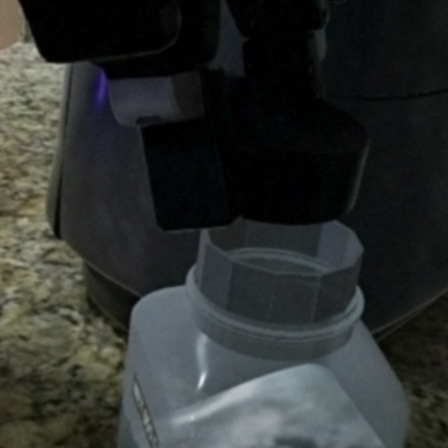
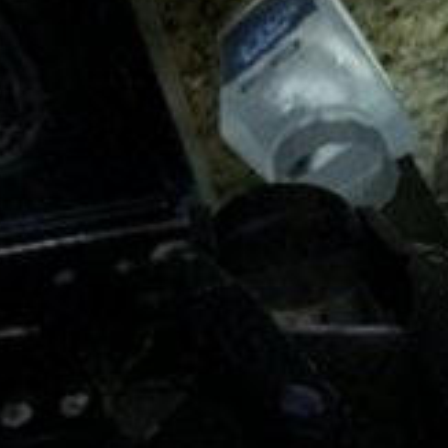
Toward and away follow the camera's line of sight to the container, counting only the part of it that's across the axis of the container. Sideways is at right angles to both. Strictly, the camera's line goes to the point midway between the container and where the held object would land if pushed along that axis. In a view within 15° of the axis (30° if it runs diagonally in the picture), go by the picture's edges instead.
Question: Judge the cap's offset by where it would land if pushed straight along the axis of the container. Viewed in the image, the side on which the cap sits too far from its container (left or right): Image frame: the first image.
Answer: Left

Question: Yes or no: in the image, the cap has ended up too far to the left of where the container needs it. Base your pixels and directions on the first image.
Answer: Yes

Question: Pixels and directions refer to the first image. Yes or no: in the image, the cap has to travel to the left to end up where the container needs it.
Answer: No

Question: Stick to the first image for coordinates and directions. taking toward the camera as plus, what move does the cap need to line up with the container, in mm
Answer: -24.3 mm

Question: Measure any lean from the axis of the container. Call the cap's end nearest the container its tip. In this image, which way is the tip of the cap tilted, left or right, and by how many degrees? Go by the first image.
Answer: Left, 5 degrees
